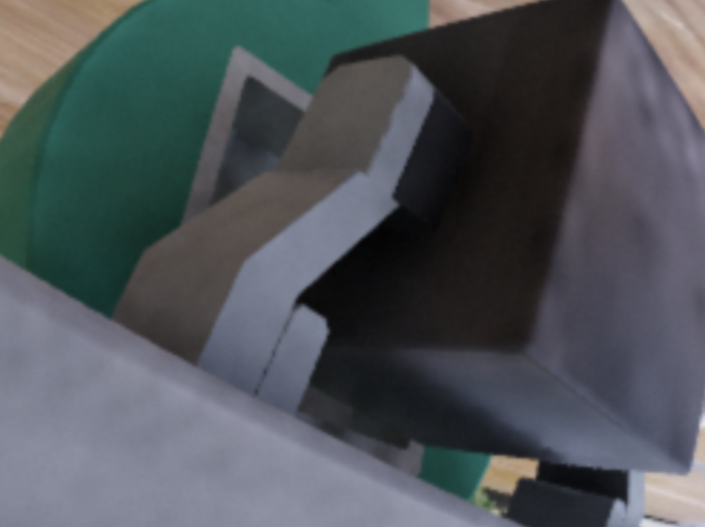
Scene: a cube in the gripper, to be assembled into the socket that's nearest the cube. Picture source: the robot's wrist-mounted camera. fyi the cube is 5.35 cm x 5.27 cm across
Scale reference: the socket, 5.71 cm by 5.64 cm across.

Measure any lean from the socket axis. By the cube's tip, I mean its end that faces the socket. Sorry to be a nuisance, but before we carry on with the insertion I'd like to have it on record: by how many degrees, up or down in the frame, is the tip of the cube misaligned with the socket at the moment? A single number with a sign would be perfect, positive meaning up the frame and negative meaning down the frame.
+10°

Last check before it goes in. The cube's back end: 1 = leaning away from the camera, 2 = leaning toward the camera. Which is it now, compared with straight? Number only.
2

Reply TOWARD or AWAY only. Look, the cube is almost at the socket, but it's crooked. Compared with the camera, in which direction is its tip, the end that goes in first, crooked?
AWAY

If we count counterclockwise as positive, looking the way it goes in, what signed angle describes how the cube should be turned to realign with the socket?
4°
